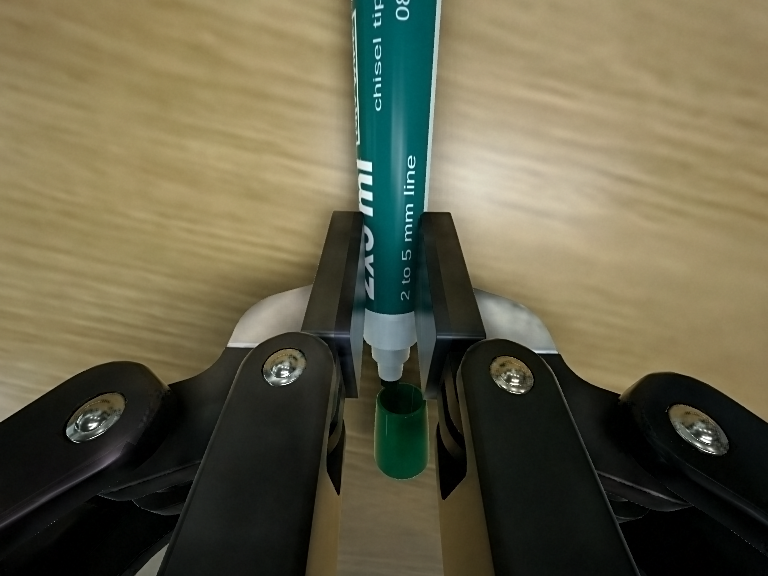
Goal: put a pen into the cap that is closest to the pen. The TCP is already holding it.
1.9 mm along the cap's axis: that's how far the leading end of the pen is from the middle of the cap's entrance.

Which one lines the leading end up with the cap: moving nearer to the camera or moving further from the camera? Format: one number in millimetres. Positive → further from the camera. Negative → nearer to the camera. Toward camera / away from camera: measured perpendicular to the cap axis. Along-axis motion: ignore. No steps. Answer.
-1.4
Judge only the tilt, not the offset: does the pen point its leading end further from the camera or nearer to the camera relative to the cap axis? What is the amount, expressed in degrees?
0.7° further
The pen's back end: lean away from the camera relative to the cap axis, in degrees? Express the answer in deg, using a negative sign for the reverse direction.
-0.7
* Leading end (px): (393, 390)
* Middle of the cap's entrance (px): (401, 398)
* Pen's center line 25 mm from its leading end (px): (394, 318)
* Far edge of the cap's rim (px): (401, 384)
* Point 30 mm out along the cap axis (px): (401, 310)
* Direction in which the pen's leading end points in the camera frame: [-0.01, 0.94, 0.35]
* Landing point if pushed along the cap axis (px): (393, 394)
